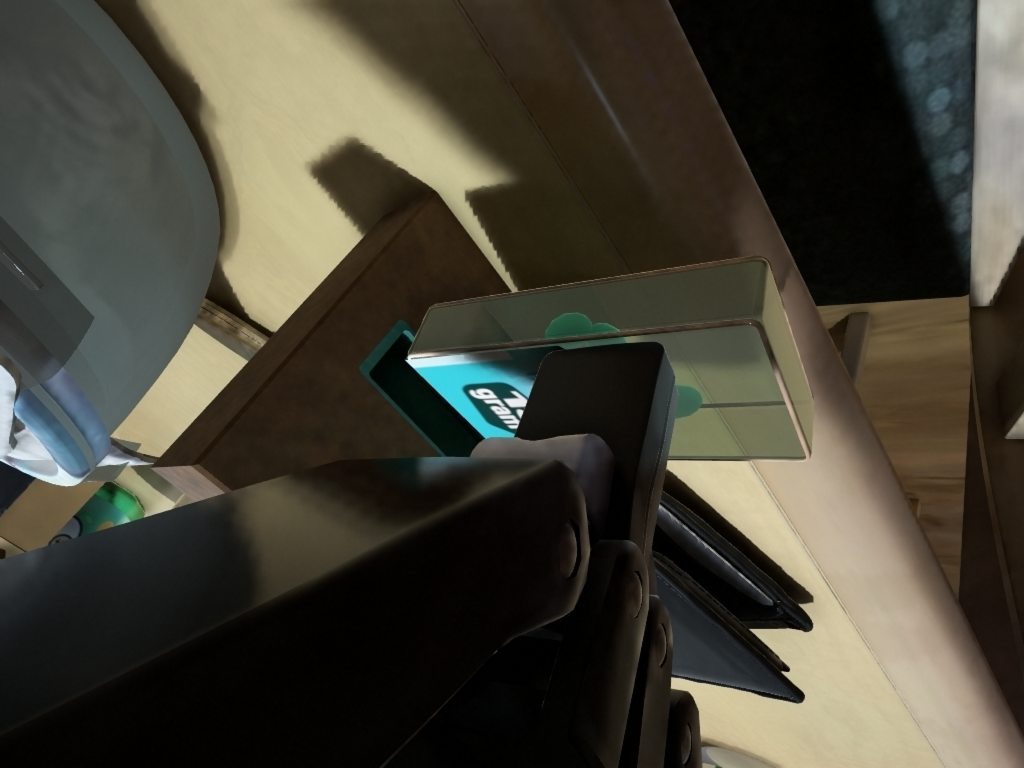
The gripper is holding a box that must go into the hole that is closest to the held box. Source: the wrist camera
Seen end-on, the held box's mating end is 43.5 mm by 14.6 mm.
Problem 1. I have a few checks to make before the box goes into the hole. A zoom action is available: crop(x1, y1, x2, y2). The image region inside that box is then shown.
crop(310, 90, 900, 680)
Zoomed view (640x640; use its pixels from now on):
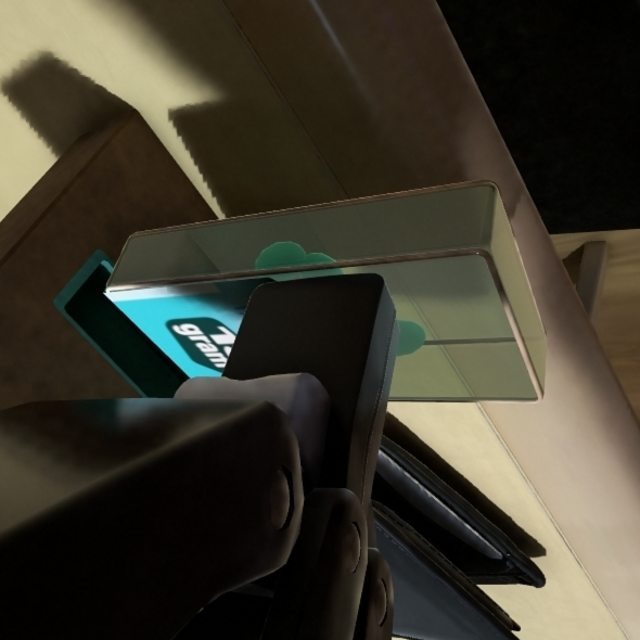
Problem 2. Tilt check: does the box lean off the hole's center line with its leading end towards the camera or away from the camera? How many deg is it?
Towards, 11 degrees
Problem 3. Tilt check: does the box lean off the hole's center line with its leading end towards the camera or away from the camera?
Towards
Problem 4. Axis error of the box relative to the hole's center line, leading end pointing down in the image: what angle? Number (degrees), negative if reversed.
-3
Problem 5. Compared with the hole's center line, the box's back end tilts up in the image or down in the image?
Down
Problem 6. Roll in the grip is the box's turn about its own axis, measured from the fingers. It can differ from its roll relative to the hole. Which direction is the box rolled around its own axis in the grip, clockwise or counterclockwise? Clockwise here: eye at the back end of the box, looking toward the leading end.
Counterclockwise
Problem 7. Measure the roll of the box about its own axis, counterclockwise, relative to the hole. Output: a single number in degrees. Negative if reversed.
11
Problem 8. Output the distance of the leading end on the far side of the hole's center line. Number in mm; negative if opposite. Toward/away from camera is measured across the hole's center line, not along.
0.9
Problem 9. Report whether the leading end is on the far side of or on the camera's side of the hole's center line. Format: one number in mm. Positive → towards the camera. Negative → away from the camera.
-0.9
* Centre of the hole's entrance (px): (149, 353)
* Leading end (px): (173, 322)
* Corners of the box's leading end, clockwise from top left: (125, 230), (230, 347), (214, 402), (99, 290)
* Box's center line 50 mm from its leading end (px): (406, 304)
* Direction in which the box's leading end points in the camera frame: [-0.83, 0.06, 0.55]
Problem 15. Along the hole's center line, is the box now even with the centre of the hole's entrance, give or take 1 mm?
No
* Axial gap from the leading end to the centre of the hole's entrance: 8.0 mm
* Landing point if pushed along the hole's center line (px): (149, 326)
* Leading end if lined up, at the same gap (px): (174, 351)
